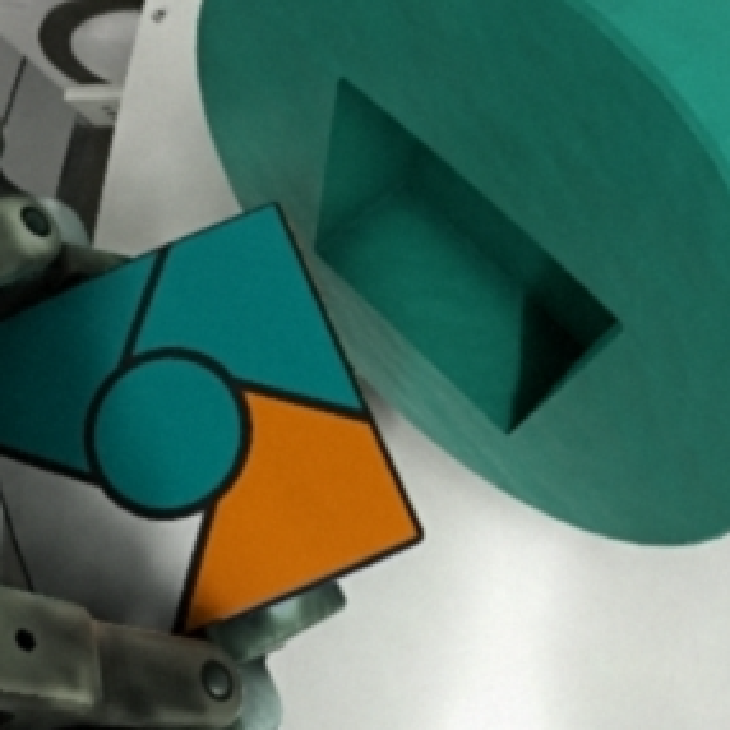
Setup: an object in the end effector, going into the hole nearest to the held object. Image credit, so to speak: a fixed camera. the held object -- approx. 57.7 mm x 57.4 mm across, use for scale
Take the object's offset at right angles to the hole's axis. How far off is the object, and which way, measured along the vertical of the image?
5.9 mm toward the bottom
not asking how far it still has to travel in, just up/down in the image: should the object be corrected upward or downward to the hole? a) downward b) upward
b
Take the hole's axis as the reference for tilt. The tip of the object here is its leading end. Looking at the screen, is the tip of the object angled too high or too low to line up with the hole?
Too low
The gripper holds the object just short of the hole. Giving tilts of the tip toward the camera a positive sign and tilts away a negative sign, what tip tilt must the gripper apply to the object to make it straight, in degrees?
-12.5°
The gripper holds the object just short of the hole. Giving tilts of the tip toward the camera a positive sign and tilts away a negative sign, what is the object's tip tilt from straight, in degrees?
+12.5°
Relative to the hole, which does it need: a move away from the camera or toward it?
toward
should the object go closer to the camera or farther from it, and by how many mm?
closer to the camera, 3.2 mm
